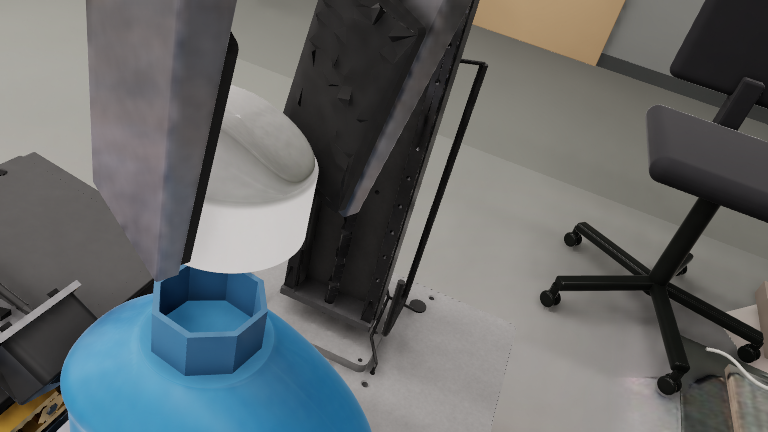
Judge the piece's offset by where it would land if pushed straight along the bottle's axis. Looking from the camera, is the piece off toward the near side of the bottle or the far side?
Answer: Near side
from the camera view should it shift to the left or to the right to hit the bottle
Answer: to the left
